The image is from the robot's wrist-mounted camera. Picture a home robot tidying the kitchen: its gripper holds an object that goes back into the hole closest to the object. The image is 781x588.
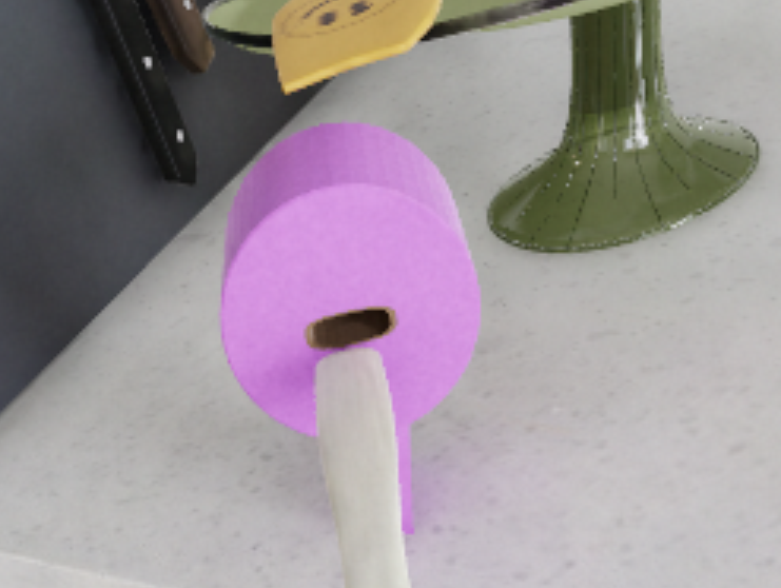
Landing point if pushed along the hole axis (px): [345, 338]
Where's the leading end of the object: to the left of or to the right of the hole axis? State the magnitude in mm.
1.8 mm left
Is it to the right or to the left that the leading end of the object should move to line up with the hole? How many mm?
1.8 mm right
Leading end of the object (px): [347, 355]
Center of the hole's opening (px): [350, 328]
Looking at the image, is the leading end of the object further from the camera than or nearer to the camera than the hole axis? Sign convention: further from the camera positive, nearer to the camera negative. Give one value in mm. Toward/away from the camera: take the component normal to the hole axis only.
2.8
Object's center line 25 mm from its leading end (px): [353, 412]
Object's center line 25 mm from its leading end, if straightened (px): [352, 406]
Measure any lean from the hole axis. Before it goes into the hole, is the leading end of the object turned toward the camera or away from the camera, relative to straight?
toward
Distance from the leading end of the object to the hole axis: 3.3 mm
